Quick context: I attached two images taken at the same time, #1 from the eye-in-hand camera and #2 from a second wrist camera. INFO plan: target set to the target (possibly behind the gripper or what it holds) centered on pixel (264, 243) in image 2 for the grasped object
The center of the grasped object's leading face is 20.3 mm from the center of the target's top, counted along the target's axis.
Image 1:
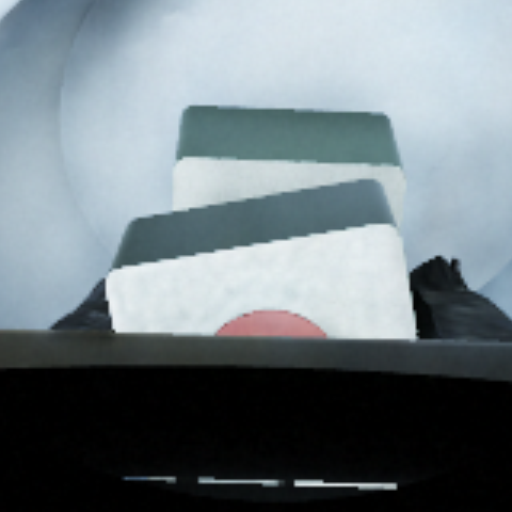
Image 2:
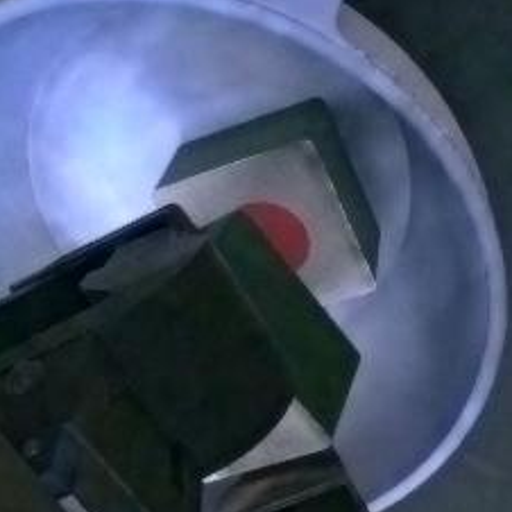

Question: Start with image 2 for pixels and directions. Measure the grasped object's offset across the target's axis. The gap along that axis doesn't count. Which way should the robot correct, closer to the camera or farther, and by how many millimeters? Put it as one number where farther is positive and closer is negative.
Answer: -4.1 mm
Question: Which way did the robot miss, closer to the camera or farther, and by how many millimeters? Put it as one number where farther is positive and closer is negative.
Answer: +4.1 mm
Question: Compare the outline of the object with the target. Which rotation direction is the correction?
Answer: Clockwise
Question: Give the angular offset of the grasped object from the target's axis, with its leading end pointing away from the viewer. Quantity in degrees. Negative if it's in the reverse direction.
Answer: -8
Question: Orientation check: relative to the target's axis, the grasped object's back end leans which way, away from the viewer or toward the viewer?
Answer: away
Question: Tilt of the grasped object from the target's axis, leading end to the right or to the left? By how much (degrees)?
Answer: right, 7°
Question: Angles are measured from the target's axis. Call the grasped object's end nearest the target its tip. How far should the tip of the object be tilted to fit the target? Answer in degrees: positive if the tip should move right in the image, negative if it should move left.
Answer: -7°
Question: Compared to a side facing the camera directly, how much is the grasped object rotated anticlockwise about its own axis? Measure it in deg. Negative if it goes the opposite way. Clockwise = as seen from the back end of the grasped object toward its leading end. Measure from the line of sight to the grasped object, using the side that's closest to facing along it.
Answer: -30
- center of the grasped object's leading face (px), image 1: (273, 313)
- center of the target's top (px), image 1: (284, 263)
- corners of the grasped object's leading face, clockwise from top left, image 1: (122, 218), (382, 173), (420, 404), (170, 445)
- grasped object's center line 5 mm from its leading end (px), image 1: (273, 326)
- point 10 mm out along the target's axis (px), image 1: (286, 296)
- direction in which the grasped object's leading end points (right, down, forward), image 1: [0.01, -0.21, 0.98]
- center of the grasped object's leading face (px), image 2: (234, 315)
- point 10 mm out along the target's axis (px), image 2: (255, 270)
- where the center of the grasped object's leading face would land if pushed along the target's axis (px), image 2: (253, 257)
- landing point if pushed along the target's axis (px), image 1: (271, 243)
